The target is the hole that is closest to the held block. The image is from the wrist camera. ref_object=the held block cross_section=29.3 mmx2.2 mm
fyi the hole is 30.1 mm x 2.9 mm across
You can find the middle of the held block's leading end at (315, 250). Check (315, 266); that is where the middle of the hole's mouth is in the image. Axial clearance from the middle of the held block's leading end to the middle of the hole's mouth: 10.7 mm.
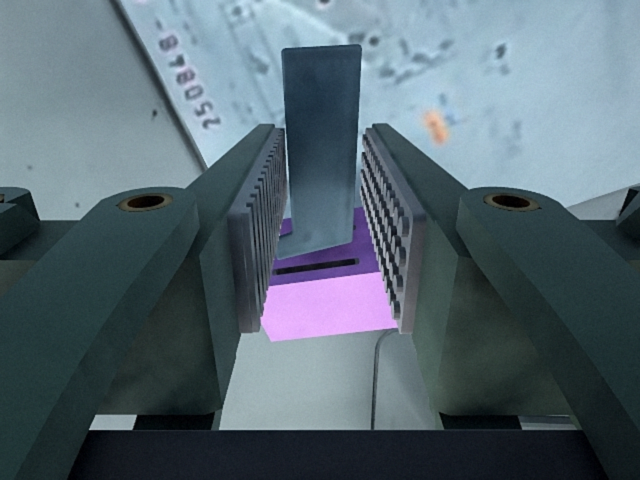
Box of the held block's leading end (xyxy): [275, 241, 352, 261]
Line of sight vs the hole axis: 41.3°
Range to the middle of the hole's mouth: 15.0 cm
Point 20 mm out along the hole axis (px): (303, 229)
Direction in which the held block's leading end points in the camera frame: [-0.03, 0.84, 0.55]
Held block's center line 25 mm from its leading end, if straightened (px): (298, 196)
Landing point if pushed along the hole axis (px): (321, 269)
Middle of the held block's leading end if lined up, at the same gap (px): (309, 247)

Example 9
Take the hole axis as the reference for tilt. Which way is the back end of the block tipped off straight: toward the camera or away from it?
The back end is tipped away from the camera.

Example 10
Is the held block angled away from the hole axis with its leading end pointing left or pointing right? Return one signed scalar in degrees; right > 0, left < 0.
-15.6

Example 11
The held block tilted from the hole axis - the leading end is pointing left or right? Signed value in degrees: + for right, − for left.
-15.6

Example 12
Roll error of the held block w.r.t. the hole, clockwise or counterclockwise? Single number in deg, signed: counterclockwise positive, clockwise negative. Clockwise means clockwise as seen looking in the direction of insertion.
24.6

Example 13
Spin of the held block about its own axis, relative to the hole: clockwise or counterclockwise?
Counterclockwise

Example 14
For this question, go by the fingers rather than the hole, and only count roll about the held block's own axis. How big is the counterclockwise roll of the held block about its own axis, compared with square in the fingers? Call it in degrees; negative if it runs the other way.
24.2

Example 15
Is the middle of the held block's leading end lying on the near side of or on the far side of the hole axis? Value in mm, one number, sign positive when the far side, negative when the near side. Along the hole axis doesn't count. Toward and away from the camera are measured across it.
-2.3

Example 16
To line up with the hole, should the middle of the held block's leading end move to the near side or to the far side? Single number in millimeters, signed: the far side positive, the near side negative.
2.3
